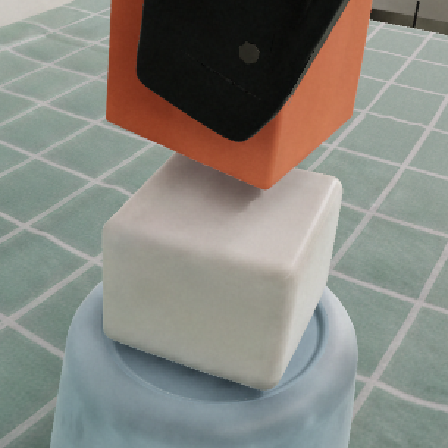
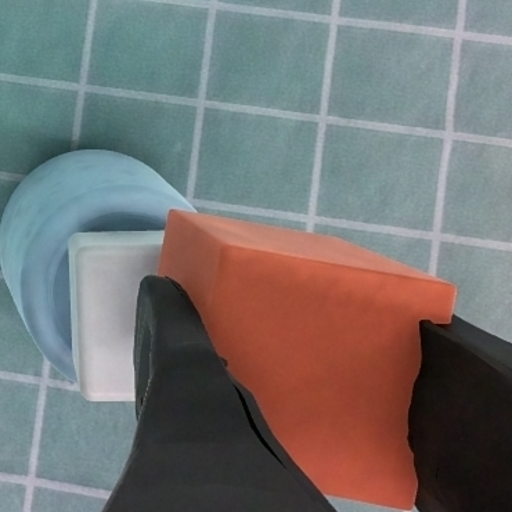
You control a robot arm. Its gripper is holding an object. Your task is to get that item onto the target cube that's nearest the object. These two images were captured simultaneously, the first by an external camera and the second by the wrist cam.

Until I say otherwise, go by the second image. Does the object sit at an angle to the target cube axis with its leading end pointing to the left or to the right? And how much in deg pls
1° left
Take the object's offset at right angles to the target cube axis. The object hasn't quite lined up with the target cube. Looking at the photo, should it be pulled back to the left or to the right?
It should be pulled back to the left.
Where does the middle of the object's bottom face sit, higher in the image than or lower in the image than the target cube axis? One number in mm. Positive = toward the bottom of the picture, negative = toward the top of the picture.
-6.3
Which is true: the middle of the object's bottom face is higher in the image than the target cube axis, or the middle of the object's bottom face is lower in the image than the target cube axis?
higher
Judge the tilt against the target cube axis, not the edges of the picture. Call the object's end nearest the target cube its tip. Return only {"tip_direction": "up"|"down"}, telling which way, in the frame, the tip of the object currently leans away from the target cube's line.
{"tip_direction": "up"}
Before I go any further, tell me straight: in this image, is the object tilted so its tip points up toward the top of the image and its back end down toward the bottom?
Yes
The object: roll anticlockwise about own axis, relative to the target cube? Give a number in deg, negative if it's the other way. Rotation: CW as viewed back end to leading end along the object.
-12
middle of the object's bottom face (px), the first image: (233,120)
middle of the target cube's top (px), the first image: (230,198)
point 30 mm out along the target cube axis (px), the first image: (240,35)
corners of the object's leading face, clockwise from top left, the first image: (103,121), (208,67), (352,118), (266,193)
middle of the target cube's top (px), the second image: (155,325)
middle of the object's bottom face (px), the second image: (237,304)
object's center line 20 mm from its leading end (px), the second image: (277,341)
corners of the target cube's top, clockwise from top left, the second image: (77,249), (227,246), (234,402), (83,403)
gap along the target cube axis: 6.7 mm
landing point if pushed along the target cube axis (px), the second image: (226,297)
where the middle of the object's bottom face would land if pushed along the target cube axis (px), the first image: (231,152)
